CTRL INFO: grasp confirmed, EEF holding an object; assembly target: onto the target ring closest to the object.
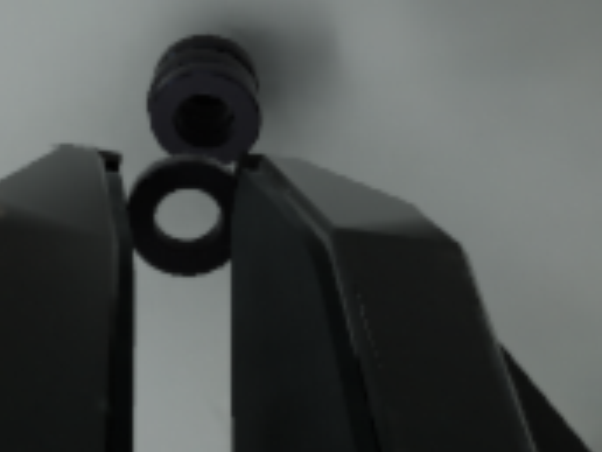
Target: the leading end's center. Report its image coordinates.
(186, 210)
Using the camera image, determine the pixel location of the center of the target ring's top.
(204, 121)
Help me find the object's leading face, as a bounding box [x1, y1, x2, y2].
[124, 152, 248, 266]
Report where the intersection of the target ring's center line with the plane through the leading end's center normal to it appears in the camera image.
(190, 213)
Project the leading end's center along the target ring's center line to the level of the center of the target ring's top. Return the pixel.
(201, 119)
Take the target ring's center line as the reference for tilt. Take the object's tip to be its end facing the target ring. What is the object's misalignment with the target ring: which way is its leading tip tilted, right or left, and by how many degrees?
Left, 6 degrees
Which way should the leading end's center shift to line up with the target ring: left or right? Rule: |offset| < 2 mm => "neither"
neither
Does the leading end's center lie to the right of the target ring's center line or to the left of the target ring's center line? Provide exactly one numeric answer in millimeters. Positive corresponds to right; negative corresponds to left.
-0.3
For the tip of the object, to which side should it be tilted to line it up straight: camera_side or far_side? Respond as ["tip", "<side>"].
["tip", "camera_side"]
